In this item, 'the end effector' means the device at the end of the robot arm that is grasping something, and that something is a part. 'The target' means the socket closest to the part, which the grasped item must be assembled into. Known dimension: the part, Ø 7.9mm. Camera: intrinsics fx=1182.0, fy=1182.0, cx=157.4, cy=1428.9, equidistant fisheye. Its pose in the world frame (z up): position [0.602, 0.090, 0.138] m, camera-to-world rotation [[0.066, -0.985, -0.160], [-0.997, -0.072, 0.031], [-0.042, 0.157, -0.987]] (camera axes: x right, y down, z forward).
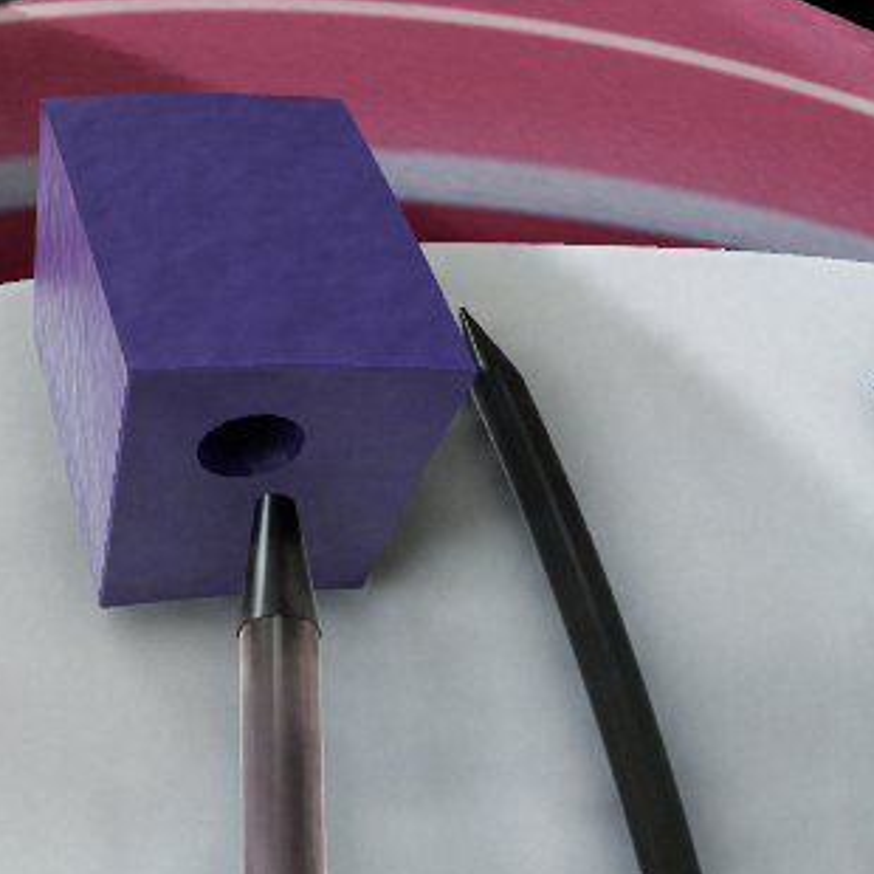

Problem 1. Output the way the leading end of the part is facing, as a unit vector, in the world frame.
[1.00, 0.06, 0.00]

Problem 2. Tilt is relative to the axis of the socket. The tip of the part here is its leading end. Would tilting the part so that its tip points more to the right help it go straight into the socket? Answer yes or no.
no

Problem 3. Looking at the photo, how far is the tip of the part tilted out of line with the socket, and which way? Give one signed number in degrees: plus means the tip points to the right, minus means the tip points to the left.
11°

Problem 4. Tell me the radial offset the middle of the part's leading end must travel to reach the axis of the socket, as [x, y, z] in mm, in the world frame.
[-0.5, 1.8, 5.4]

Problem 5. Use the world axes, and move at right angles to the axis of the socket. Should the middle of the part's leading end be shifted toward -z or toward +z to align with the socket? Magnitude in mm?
5 mm +z

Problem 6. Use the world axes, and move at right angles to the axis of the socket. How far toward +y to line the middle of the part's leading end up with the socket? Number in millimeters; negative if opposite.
2

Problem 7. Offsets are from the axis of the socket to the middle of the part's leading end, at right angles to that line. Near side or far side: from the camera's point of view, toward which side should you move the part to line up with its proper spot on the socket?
Near side
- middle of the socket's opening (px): (250, 447)
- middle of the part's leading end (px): (274, 497)
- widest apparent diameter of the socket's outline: 111 px
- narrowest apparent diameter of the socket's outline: 60 px
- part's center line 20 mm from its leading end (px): (279, 660)
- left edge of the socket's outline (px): (197, 460)
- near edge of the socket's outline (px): (240, 416)
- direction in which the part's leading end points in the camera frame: [0.01, -0.99, -0.16]
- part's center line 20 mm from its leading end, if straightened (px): (322, 658)
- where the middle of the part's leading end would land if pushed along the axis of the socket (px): (267, 475)
